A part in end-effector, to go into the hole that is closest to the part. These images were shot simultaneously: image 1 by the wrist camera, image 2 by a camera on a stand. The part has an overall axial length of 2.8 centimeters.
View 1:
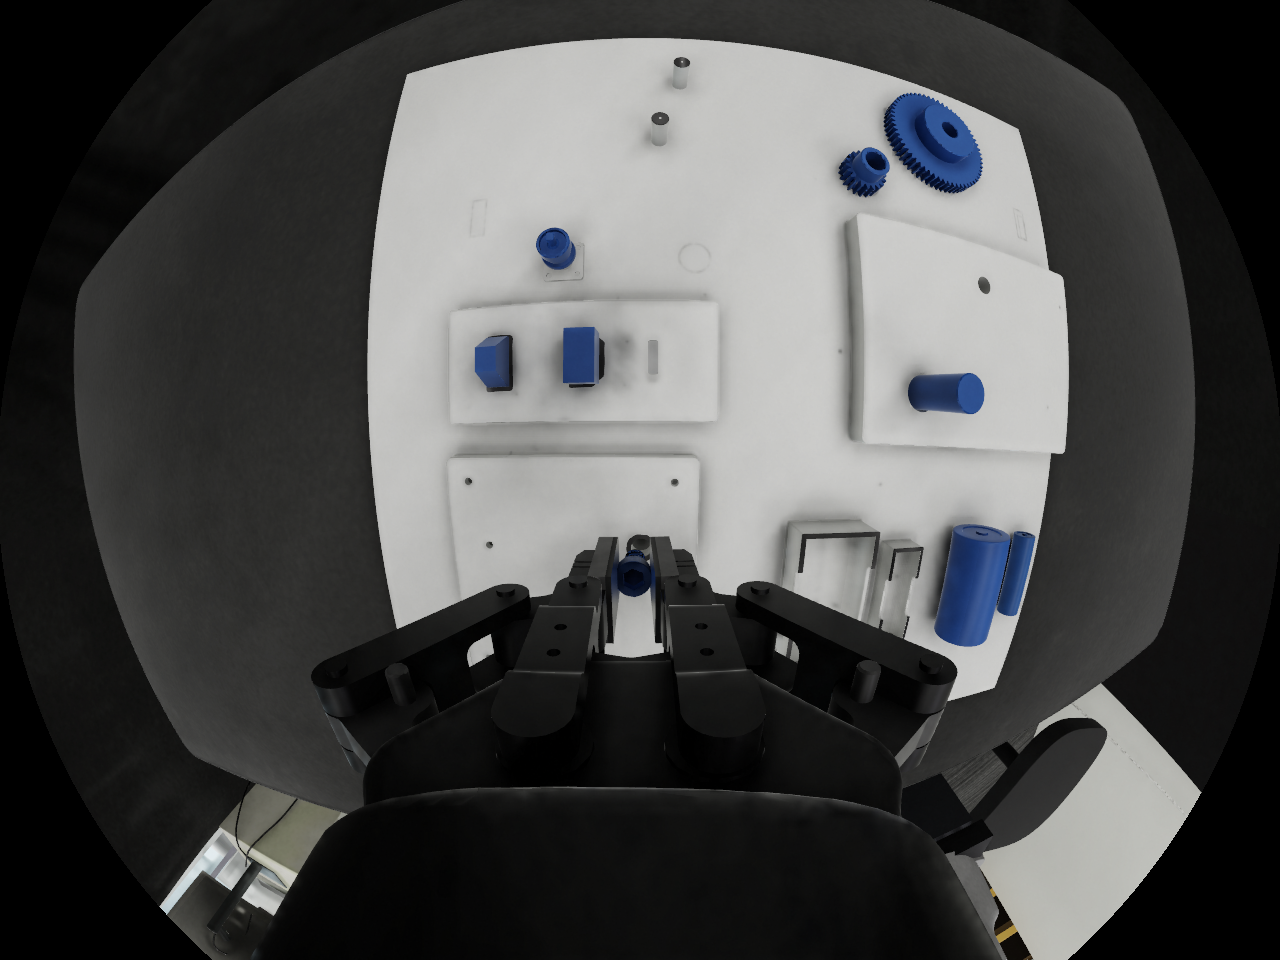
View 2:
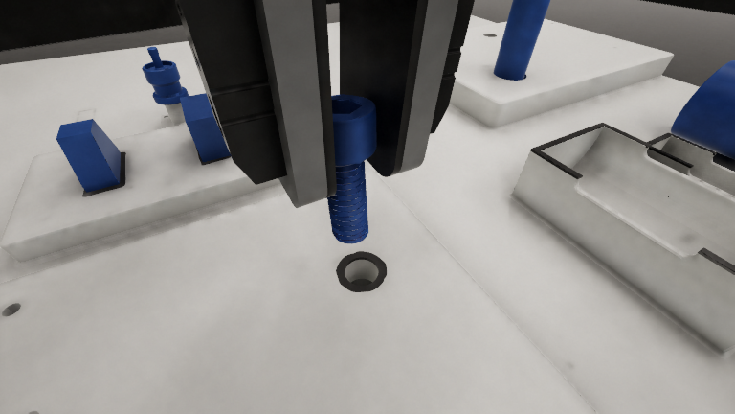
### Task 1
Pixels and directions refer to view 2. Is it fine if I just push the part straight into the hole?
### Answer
No. Tilt the part's back end 6° towards the camera, pivoting on its leading end. Move the part 0.2 cm right. Then slide it straight in.
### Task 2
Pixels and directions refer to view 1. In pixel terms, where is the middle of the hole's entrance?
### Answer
(641, 548)
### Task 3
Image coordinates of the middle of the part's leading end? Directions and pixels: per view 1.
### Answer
(634, 558)
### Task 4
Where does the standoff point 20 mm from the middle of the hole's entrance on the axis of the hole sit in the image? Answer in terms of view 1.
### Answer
(640, 565)
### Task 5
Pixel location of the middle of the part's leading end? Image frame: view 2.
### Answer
(350, 231)
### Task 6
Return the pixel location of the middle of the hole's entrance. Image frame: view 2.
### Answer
(361, 270)
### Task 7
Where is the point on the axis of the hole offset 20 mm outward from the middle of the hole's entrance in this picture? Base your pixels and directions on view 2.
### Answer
(361, 216)
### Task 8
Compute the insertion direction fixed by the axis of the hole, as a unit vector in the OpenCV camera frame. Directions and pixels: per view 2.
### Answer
[-0.01, 0.73, 0.68]
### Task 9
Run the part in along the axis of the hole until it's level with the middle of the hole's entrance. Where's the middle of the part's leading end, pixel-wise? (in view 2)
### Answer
(352, 271)
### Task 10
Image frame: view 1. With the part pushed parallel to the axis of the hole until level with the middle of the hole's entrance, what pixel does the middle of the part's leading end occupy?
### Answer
(635, 546)
